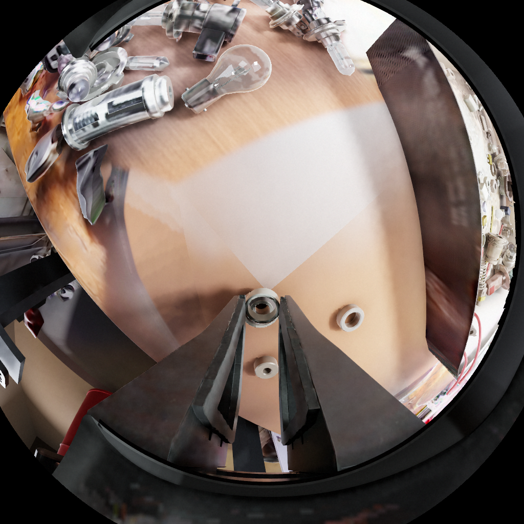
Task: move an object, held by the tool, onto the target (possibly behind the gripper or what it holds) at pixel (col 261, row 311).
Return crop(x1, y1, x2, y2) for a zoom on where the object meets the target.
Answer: crop(200, 230, 310, 340)
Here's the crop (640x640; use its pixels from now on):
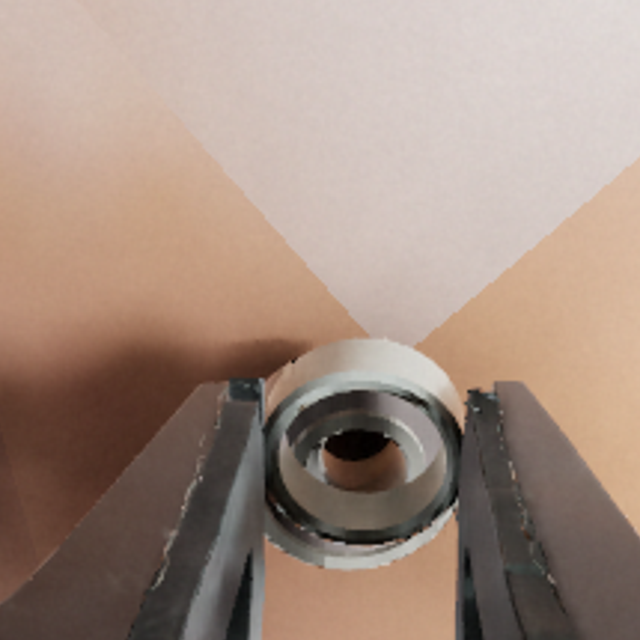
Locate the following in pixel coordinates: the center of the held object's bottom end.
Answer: [364, 423]
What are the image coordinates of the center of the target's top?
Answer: [356, 478]
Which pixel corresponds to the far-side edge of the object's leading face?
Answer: [388, 503]
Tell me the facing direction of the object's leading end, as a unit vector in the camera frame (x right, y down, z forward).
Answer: [0.03, -0.33, 0.94]
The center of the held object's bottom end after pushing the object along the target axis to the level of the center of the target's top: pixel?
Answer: [358, 405]
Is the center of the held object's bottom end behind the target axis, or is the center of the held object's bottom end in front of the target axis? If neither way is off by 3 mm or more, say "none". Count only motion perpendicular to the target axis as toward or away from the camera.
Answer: In front
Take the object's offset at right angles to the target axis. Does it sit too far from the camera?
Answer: No.
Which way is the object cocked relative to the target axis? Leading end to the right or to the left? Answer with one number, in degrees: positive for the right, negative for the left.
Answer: 10
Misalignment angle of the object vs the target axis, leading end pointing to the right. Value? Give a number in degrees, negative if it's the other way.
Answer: 10
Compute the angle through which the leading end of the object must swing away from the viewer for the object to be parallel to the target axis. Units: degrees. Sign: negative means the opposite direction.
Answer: 1
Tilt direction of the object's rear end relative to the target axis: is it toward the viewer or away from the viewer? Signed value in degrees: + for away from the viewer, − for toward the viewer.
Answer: 1
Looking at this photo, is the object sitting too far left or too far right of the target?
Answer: It's sitting too far right.
